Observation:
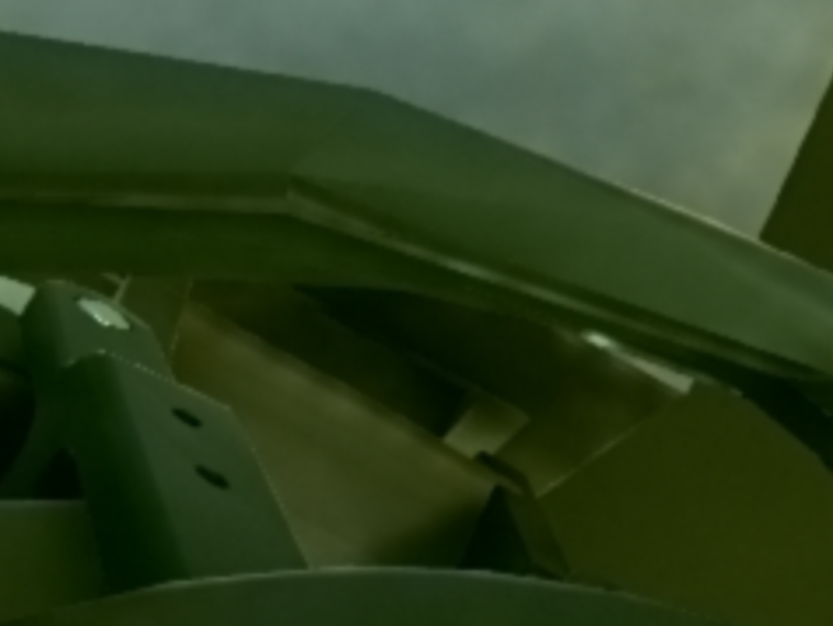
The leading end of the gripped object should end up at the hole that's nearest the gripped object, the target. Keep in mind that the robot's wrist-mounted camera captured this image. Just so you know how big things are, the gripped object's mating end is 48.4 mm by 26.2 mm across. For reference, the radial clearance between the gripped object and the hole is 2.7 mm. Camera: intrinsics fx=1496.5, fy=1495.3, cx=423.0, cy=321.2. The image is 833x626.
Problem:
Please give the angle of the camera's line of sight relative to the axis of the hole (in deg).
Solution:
75
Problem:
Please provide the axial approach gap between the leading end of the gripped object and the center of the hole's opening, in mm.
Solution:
10.3
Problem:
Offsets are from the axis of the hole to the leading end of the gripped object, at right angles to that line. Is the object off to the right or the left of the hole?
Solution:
It's off to the right.
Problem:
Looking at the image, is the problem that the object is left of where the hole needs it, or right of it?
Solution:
It's right of it.
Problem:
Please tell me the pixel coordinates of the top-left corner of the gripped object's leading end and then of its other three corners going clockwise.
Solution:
[168, 271], [532, 488], [451, 515], [128, 327]
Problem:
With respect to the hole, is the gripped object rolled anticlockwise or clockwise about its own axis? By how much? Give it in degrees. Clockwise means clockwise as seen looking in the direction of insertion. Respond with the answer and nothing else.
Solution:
11° clockwise
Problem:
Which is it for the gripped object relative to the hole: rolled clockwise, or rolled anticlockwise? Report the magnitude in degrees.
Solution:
11° clockwise
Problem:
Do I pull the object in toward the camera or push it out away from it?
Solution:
Push it out away from the camera, 17.8 mm.
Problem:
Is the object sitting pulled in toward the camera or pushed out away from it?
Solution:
Pulled in toward the camera, 17.8 mm.
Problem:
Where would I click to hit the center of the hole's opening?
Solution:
[275, 327]
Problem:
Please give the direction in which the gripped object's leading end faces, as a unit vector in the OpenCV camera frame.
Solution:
[0.42, -0.83, 0.38]
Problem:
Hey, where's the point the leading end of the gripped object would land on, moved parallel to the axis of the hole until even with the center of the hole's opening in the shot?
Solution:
[362, 331]
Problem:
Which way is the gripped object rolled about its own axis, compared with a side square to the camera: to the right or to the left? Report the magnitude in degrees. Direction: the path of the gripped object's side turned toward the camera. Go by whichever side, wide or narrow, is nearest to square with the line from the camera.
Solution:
9° right
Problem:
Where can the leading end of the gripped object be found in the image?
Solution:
[322, 404]
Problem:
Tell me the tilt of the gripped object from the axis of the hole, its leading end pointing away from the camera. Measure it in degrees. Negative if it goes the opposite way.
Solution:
4
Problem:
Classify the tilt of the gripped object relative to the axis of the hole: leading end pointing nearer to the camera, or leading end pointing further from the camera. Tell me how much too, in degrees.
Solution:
4° further
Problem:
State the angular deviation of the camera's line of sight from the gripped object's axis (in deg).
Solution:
72
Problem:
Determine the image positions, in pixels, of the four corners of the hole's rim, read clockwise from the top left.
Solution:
[87, 187], [479, 397], [436, 446], [100, 267]
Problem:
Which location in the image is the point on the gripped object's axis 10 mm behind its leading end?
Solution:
[284, 477]
